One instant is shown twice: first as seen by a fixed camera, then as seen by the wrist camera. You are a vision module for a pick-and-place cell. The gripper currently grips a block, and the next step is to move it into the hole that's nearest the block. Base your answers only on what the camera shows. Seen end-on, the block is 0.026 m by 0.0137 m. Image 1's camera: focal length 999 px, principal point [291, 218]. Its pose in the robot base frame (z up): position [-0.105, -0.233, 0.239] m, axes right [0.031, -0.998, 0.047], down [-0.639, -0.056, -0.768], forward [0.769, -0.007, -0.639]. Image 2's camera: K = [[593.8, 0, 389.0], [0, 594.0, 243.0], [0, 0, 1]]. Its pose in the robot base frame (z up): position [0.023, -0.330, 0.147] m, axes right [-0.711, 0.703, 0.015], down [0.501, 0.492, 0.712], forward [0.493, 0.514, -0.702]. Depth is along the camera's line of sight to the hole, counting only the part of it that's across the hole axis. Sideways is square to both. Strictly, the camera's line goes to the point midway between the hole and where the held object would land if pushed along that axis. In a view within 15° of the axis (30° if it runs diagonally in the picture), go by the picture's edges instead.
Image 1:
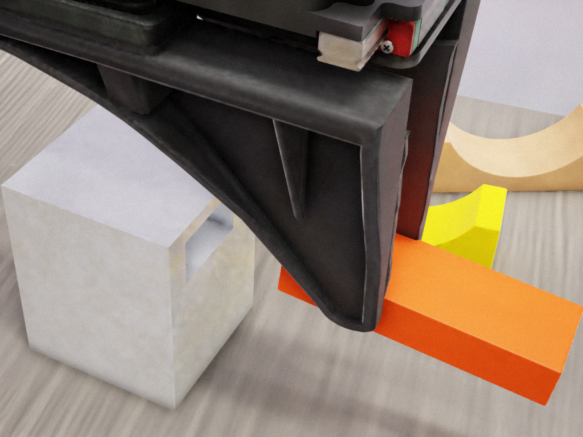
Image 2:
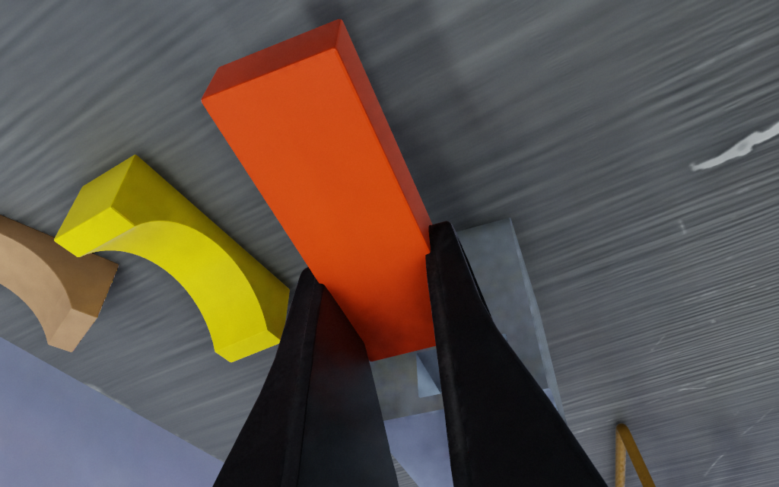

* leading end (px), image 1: [299, 243]
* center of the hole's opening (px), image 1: [210, 235]
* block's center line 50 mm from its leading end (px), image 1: [469, 315]
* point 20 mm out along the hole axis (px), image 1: [273, 258]
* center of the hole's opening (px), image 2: [462, 365]
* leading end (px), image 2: [418, 329]
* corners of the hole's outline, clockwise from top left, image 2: [416, 353], [506, 333], [514, 378], [418, 398]
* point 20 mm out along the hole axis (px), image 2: [442, 325]
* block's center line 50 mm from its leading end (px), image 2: [334, 174]
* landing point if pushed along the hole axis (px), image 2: [446, 380]
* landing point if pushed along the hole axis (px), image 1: [219, 215]

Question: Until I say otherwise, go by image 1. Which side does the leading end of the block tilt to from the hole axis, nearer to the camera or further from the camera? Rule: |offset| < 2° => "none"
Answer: nearer

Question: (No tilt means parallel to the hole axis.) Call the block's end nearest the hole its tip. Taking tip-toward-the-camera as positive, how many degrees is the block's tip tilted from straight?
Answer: 4 degrees

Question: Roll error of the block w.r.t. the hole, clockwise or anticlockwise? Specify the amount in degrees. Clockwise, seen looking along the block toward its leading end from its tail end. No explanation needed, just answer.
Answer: anticlockwise, 1°

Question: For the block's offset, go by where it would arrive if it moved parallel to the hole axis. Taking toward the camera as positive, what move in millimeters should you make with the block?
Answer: 1.0 mm

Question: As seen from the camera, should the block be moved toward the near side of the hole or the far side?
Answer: near

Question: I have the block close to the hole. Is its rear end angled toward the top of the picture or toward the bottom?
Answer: Bottom

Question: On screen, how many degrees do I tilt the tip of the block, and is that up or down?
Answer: 3°, down

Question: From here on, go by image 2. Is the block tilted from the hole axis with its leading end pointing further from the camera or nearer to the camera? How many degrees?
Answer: nearer, 5°

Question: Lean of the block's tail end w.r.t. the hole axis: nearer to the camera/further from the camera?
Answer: further
